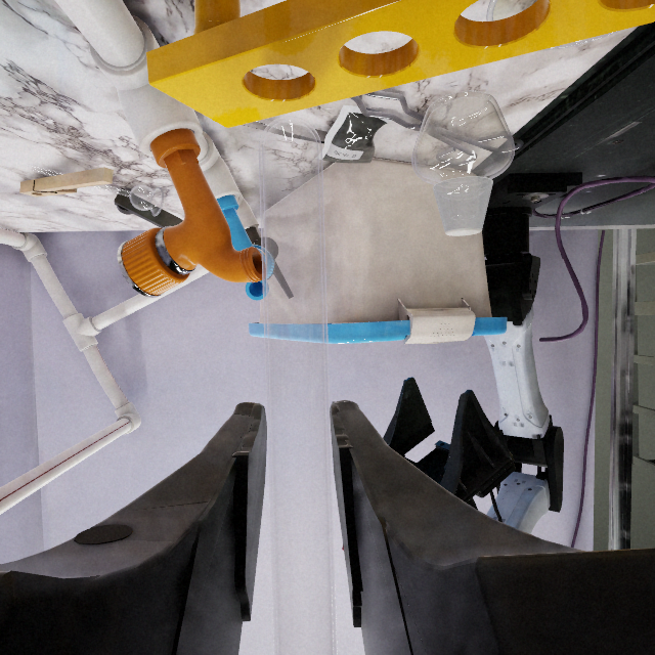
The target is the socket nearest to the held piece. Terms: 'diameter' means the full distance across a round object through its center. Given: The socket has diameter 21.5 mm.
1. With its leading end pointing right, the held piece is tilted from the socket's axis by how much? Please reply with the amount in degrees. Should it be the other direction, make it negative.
0
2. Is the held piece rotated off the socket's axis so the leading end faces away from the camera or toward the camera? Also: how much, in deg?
away, 1°
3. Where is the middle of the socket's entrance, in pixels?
(279,84)
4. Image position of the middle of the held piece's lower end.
(289,118)
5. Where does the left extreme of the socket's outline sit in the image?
(242,83)
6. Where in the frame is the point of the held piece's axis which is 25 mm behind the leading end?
(292,200)
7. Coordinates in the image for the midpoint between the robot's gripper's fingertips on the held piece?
(297,391)
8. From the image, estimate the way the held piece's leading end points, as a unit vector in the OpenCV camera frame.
[-0.03, -1.00, -0.01]
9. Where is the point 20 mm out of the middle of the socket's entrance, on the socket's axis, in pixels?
(281,150)
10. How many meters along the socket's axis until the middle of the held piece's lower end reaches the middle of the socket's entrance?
0.0105 m
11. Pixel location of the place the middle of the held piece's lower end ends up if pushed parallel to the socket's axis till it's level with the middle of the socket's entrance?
(288,84)
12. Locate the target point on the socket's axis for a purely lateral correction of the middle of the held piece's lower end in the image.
(280,118)
